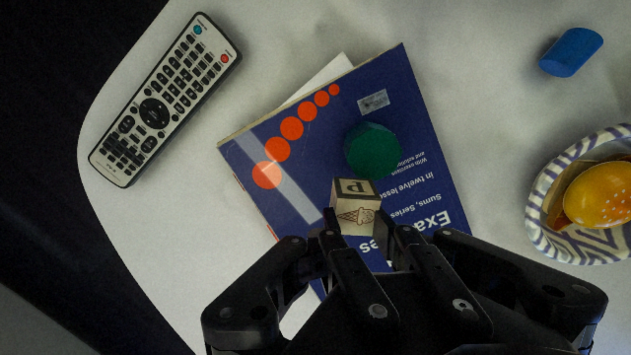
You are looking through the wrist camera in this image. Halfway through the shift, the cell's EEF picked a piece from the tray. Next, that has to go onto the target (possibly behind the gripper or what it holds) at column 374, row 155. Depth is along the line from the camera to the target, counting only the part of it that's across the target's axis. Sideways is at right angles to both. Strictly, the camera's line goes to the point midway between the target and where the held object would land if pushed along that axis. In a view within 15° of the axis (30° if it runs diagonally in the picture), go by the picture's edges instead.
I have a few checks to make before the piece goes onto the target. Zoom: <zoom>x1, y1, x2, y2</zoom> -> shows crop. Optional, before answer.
<zoom>270, 120, 440, 290</zoom>
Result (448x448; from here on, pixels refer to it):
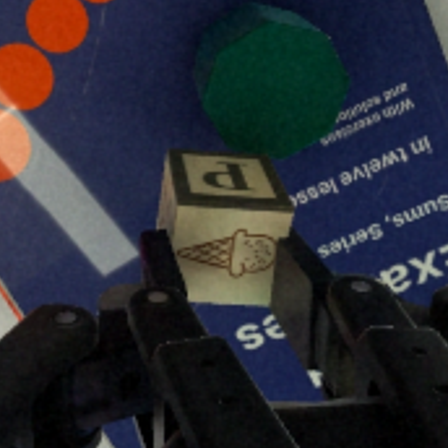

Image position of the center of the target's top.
(275, 94)

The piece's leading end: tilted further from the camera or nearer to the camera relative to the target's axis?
Nearer

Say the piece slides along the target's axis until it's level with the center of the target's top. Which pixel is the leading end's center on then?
(208, 193)

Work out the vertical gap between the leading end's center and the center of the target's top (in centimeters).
0.3 cm

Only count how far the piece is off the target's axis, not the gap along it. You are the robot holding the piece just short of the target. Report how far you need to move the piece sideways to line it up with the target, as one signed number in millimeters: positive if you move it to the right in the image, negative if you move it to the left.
+27 mm

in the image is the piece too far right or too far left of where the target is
too far left

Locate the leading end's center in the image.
(209, 197)

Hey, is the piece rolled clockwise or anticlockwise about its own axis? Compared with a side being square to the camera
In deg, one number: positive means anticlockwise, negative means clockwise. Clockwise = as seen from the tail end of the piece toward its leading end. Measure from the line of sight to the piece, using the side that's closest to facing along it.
-22

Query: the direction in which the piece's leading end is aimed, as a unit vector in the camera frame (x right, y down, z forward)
[-0.02, -0.45, 0.89]

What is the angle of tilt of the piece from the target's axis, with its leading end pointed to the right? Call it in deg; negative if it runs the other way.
-1

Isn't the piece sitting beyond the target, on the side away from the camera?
Yes

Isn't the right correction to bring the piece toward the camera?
Yes

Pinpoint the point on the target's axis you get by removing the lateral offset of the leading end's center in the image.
(277, 97)

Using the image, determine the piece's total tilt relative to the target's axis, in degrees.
8°

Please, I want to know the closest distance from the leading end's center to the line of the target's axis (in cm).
3.5 cm
